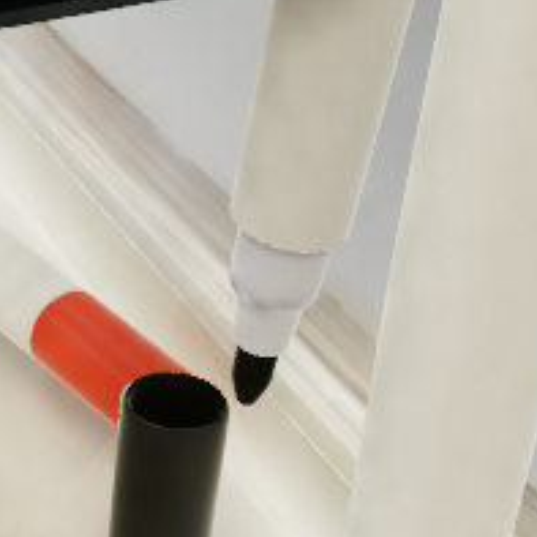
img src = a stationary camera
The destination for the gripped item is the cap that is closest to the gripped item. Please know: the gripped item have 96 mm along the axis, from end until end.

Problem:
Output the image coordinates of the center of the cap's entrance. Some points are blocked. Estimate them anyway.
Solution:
[175, 400]
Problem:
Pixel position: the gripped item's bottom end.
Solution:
[244, 403]
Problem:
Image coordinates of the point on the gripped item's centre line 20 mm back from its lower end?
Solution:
[288, 223]
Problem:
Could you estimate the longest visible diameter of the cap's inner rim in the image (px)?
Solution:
92
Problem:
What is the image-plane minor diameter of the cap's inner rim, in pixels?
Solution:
52
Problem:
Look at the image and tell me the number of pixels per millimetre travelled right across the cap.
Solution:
10.3
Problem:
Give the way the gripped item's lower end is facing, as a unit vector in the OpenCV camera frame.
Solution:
[-0.10, 0.84, 0.54]
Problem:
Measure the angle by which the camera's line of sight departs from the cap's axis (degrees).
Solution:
56
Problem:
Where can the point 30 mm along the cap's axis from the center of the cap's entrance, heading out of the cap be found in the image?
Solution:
[200, 122]
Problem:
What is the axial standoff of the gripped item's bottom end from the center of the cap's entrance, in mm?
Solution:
2.6
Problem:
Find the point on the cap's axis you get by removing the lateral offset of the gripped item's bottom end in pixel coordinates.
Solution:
[177, 378]
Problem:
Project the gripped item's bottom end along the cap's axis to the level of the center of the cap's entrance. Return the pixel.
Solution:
[242, 425]
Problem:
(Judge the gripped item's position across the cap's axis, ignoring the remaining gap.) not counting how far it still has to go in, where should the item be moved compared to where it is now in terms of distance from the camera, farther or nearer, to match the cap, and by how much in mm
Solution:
farther, 2.9 mm
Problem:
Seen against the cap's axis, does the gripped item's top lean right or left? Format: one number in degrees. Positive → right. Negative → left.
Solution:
6
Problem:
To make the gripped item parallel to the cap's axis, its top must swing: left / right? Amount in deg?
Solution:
6° left
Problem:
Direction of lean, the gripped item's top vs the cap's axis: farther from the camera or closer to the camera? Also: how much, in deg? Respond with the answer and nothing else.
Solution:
1° closer
